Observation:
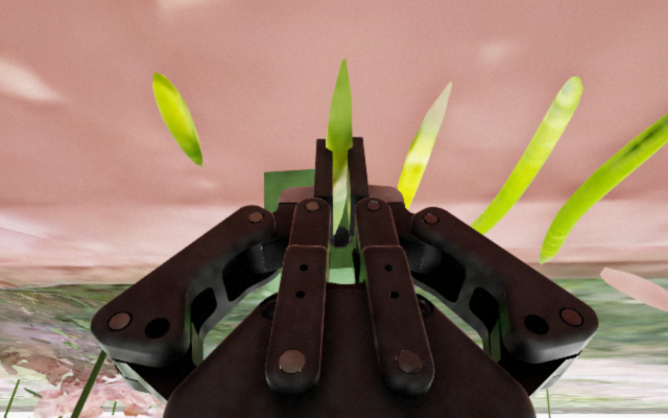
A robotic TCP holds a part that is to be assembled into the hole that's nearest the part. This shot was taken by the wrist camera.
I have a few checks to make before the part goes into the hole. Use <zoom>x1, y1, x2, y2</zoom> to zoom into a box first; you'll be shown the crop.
<zoom>270, 140, 380, 250</zoom>
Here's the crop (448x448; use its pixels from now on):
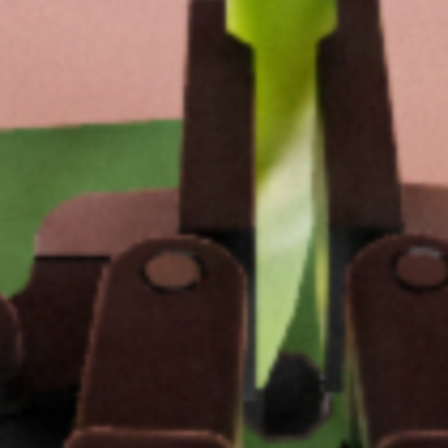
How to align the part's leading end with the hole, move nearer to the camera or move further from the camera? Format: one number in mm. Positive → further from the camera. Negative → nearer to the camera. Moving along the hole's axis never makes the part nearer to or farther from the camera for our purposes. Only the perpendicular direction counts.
-0.4
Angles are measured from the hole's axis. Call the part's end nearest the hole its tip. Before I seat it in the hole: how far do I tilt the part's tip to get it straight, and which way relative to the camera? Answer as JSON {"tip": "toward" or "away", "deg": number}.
{"tip": "away", "deg": 12}
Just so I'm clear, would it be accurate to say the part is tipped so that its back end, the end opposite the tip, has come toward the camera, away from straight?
No
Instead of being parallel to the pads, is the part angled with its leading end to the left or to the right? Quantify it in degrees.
Left, 1°
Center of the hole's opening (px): [282, 396]
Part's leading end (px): [258, 386]
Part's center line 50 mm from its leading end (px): [275, 92]
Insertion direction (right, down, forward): [-0.01, 0.48, 0.88]
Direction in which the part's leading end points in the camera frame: [-0.03, 0.65, 0.76]
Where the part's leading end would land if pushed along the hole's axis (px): [258, 392]
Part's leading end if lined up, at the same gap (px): [282, 389]
